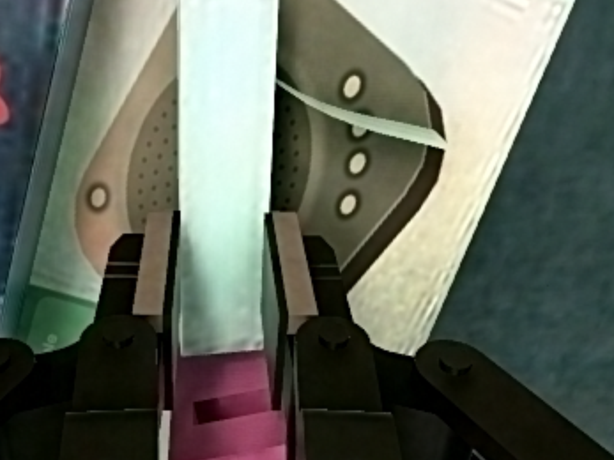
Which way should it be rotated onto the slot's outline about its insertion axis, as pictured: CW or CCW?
CW

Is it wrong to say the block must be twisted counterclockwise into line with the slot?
Yes

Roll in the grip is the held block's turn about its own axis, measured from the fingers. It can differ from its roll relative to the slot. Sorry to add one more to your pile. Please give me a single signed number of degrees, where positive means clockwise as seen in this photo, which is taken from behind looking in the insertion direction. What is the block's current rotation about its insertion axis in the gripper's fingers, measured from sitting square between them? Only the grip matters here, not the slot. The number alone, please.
-5.6

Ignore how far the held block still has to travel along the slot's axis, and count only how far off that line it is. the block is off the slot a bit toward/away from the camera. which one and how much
away, 15.2 mm

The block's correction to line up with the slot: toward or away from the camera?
Toward

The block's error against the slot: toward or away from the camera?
Away

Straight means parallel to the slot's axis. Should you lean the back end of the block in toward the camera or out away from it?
away

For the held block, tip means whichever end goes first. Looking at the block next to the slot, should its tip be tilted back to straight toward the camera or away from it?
Its tip should be tilted back toward the camera.

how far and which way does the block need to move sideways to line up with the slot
1.5 mm right

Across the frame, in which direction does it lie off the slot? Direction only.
left

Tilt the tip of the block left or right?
Right

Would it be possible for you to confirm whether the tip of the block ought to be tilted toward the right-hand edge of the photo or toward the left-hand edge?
It ought to be tilted toward the right-hand edge.
